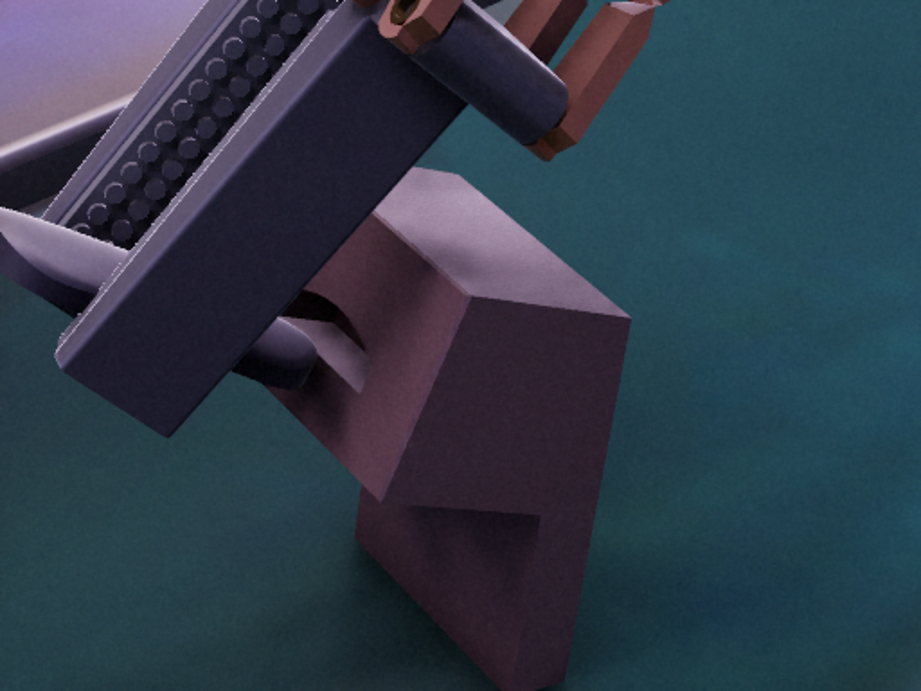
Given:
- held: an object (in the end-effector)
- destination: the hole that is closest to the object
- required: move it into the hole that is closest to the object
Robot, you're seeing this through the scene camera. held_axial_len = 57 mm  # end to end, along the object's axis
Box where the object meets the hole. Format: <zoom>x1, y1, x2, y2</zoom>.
<zoom>0, 30, 530, 560</zoom>
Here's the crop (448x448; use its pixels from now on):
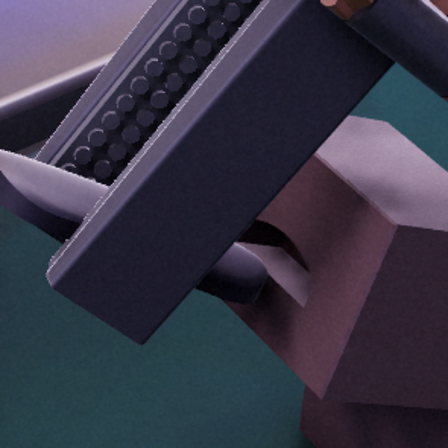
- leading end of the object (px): (259,276)
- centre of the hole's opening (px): (277,254)
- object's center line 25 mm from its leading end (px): (143,230)
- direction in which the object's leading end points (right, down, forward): [0.80, 0.33, 0.50]
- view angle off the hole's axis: 52 degrees
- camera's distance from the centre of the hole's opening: 45.5 cm
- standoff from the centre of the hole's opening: 1.1 mm
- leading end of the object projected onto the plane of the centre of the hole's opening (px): (264,277)
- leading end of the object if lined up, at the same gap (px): (272,253)
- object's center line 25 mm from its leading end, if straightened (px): (148,263)
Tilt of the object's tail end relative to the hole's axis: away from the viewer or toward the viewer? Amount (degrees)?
10 degrees away
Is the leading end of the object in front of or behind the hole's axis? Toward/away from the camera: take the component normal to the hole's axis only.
behind
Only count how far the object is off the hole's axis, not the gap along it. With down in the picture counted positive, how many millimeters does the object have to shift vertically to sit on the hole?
-4.4 mm
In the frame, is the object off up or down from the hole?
down
